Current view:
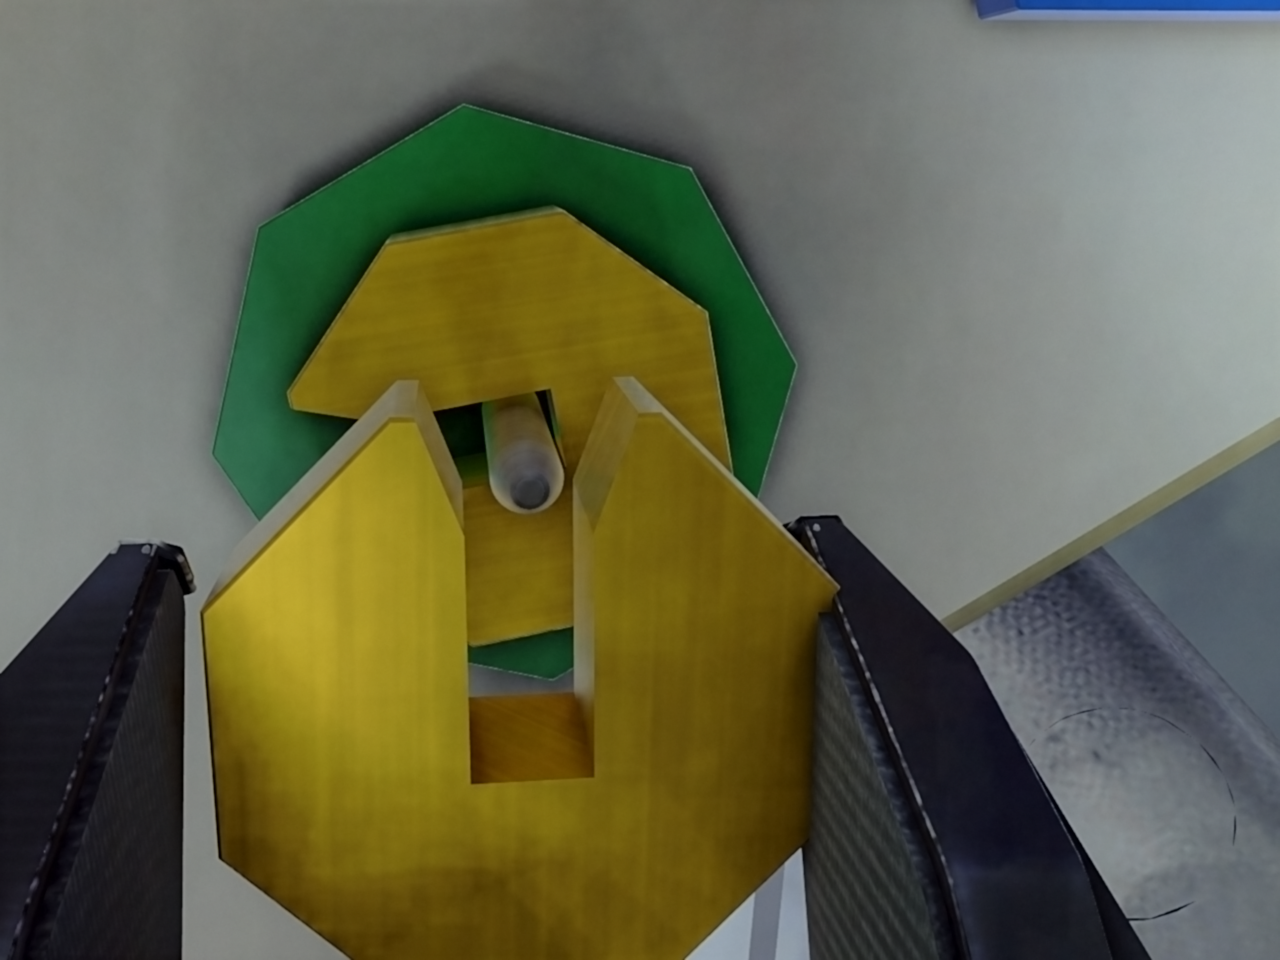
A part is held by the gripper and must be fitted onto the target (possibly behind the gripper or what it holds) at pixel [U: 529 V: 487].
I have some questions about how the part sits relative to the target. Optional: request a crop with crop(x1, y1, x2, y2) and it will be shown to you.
crop(160, 110, 920, 870)
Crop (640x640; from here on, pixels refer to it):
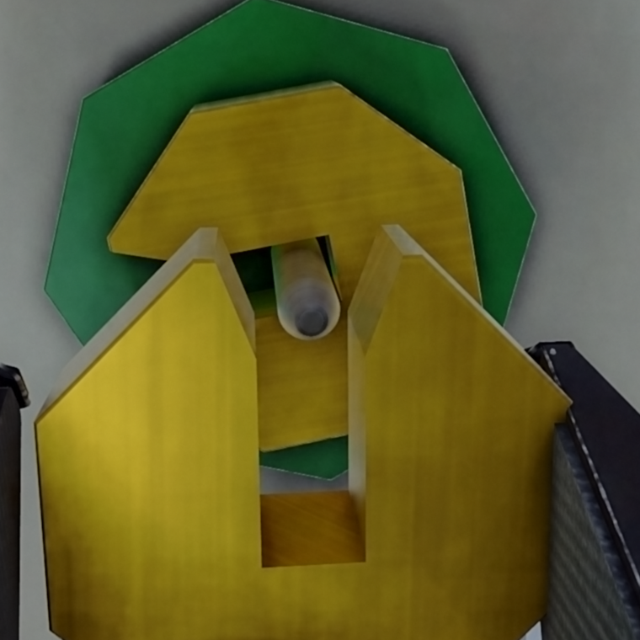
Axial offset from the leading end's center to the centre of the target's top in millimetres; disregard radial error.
Hard to tell when looking along the axis: about 3 to 14 mm. A side view would settle it.
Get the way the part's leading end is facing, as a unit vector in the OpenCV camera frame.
[-0.14, -0.23, 0.96]
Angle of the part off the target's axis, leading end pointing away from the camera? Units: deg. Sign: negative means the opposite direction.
0.3
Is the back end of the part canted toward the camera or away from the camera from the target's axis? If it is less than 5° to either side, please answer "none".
none
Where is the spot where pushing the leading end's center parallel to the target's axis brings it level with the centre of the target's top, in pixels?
(297, 409)
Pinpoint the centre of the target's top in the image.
(310, 318)
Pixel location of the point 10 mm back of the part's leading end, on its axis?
(310, 499)
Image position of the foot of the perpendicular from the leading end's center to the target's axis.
(318, 348)
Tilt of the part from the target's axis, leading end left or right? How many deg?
left, 0.2°
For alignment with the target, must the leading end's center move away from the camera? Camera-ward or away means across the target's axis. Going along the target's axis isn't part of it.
no
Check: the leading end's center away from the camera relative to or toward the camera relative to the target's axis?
away
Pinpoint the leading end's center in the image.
(303, 449)
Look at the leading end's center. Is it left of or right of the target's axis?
left
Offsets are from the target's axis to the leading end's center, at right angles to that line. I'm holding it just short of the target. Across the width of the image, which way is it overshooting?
To the left.
